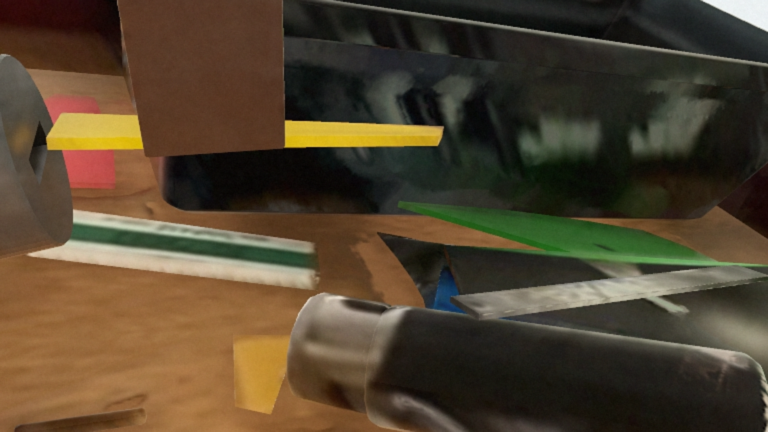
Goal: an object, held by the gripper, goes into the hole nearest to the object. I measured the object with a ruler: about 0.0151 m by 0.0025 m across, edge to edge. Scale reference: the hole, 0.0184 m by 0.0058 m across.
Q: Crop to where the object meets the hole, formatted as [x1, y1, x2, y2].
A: [0, 80, 190, 270]
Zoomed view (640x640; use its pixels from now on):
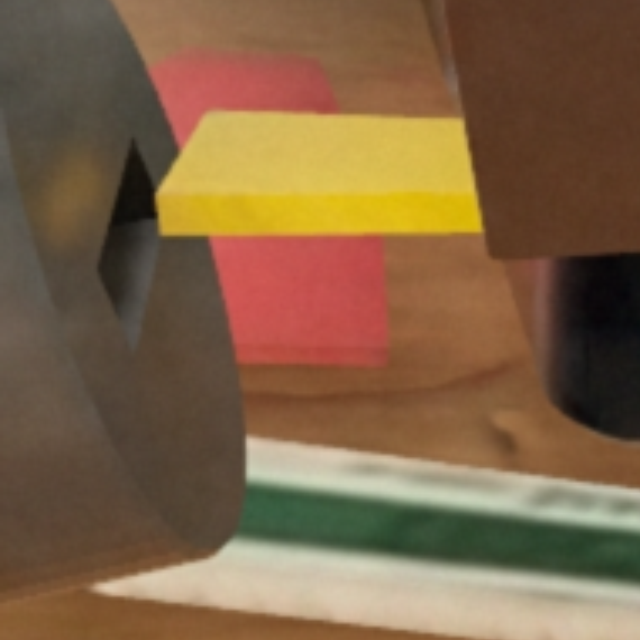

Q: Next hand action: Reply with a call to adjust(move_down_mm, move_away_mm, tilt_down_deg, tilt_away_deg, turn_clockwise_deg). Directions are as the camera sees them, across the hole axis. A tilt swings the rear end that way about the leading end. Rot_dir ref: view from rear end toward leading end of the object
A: adjust(3.6, 1.5, -13, 0, -6)

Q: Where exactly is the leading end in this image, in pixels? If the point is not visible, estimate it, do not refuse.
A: (184, 169)

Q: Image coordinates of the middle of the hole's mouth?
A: (133, 241)

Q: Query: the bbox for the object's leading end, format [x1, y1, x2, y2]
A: [155, 109, 210, 235]

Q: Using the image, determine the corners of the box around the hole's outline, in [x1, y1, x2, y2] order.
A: [96, 135, 166, 355]

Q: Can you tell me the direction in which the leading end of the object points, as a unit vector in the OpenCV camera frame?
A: [-0.97, 0.02, -0.25]

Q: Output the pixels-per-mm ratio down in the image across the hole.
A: 16.8

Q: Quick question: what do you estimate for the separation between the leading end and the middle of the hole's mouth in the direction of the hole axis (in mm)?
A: 4.3

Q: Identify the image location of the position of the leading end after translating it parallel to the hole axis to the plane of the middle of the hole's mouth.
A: (109, 184)

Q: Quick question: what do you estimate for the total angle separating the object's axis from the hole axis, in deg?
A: 12.8
